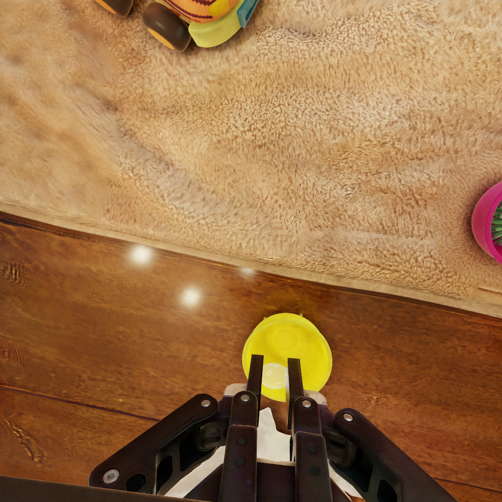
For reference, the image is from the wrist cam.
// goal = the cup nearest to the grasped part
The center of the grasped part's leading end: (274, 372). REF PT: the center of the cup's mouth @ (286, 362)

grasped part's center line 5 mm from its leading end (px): (273, 378)
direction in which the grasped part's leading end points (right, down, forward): [0.09, -0.41, 0.91]
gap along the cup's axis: 14 mm
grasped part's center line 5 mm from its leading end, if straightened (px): (273, 377)
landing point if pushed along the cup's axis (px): (274, 361)
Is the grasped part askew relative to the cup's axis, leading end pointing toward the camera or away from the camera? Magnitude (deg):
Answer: toward, 14 degrees
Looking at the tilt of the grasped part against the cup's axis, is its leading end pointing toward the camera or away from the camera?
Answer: toward
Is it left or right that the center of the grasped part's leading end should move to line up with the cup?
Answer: right
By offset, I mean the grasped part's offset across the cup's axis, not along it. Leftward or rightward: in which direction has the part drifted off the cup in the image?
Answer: Leftward
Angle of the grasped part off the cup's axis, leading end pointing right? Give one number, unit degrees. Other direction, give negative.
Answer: 0
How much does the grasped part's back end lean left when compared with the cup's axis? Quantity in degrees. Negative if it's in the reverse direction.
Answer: 0
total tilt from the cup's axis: 14 degrees
